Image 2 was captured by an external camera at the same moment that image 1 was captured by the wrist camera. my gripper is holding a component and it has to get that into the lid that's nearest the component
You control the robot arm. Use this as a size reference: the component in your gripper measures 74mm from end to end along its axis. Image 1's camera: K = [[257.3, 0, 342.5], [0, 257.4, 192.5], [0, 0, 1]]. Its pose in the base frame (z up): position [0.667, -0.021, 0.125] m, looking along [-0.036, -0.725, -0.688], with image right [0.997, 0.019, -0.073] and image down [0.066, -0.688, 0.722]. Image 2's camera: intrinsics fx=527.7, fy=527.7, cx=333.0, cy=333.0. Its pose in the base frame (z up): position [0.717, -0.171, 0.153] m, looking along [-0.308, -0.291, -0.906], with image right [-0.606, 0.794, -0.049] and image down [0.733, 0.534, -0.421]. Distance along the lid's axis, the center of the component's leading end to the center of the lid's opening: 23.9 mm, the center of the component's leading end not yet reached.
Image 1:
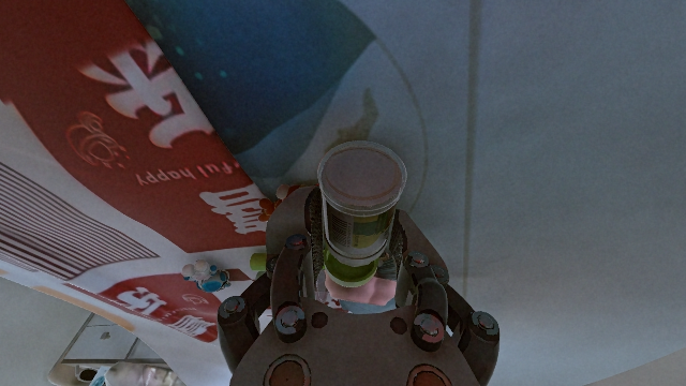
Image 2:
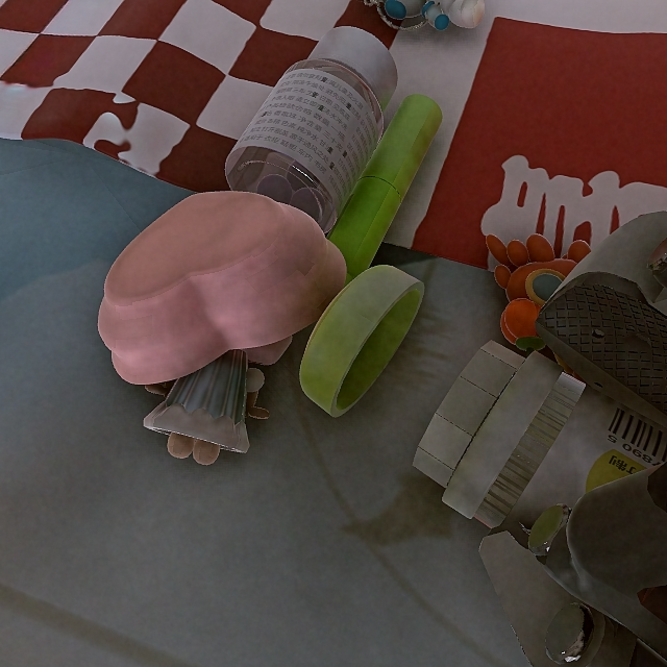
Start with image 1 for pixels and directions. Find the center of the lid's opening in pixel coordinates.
(351, 255)
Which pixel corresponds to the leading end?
(355, 241)
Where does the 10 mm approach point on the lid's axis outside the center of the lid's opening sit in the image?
(351, 248)
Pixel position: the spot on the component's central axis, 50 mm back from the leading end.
(359, 199)
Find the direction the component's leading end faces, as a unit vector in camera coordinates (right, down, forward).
[-0.01, 0.61, 0.79]
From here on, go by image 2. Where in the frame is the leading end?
(453, 404)
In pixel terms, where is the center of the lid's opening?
(379, 351)
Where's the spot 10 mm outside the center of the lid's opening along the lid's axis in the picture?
(410, 371)
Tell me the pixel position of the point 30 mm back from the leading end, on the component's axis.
(567, 474)
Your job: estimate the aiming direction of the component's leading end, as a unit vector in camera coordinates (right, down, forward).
[-0.79, -0.49, 0.38]
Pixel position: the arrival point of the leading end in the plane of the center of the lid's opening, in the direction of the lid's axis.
(375, 352)
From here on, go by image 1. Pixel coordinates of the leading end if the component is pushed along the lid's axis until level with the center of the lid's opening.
(353, 258)
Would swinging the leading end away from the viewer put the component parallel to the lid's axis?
no
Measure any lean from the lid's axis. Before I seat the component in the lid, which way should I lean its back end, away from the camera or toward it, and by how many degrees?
Away from the camera, by 6 degrees.
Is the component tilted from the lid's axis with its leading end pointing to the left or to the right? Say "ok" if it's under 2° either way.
ok
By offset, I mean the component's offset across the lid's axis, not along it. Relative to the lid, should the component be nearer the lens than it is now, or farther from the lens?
Farther
